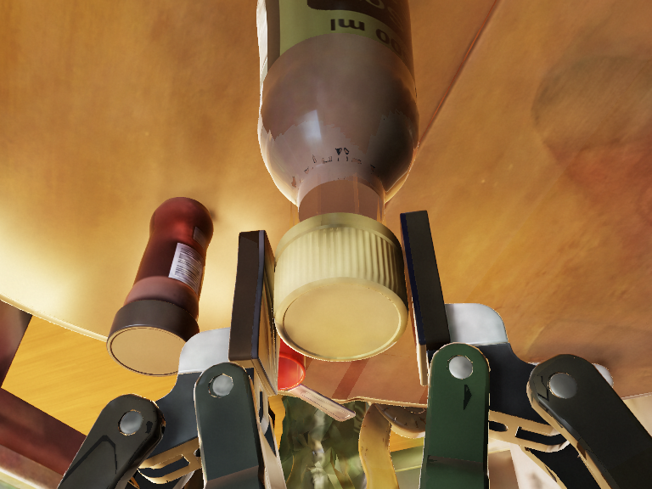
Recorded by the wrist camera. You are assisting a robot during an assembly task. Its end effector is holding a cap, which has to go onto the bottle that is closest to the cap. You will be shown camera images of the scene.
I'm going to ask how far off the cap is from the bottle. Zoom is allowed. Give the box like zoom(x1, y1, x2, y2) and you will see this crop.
zoom(250, 120, 450, 320)
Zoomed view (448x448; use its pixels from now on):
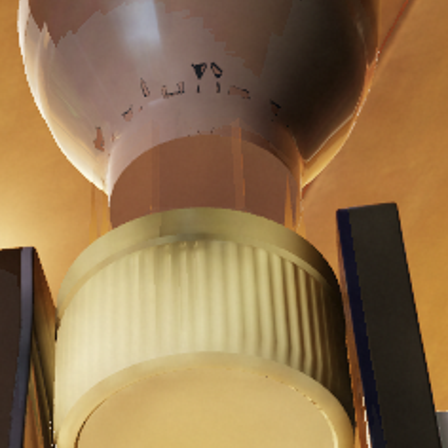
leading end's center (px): (199, 316)
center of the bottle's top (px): (199, 288)
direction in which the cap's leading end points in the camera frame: [0.00, -0.70, 0.72]
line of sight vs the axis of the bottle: 44 degrees
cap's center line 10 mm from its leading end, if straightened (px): (200, 380)
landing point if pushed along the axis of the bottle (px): (198, 271)
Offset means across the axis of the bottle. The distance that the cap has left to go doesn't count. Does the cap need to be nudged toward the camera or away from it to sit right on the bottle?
Away from it
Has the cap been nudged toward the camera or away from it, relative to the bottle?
Toward it
